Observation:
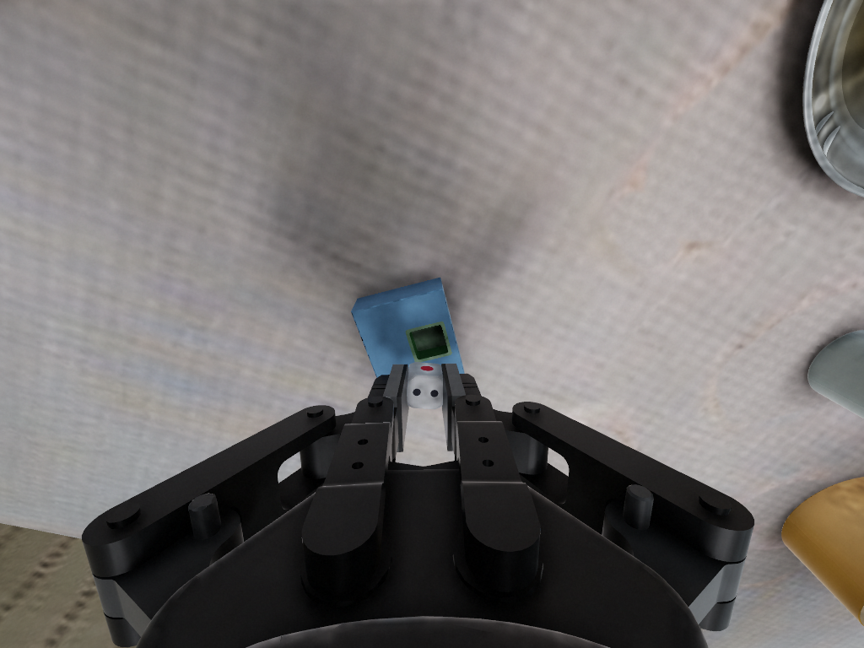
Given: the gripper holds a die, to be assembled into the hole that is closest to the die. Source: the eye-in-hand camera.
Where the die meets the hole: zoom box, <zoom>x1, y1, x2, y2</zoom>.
<zoom>340, 290, 480, 430</zoom>
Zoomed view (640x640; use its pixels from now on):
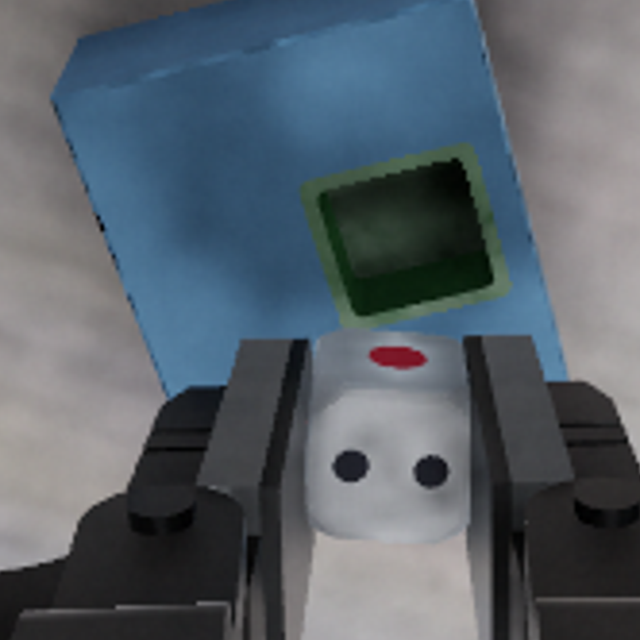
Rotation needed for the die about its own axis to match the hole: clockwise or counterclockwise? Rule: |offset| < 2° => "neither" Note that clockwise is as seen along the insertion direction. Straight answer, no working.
Counterclockwise
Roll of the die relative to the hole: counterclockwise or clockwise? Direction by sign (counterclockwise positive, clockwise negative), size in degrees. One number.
-20
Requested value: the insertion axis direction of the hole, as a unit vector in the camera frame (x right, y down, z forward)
[-0.03, -0.42, 0.91]
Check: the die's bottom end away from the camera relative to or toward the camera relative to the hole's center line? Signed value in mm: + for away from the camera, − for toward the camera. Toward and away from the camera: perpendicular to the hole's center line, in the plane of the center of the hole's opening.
8
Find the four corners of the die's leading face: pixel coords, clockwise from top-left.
[316, 322], [475, 334], [458, 478], [304, 467]
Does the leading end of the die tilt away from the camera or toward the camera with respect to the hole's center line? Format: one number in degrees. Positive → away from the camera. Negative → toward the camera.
10
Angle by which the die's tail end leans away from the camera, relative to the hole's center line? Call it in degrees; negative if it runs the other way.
-10
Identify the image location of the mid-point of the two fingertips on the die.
[388, 456]
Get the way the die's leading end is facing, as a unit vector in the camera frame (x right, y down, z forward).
[-0.03, -0.26, 0.96]
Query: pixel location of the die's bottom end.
[388, 401]
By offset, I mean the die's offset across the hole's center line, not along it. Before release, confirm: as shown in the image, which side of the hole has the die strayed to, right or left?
Left
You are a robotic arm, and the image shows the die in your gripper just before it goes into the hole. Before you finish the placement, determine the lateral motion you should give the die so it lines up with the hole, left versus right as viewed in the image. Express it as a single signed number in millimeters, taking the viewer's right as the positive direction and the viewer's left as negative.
+3 mm
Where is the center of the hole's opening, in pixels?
[406, 240]
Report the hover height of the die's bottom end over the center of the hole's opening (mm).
21 mm
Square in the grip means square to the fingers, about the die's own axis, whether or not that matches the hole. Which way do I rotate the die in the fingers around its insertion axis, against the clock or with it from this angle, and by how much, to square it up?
Against the clock, 6°
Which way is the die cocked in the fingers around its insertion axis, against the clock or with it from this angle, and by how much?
With the clock, 6°
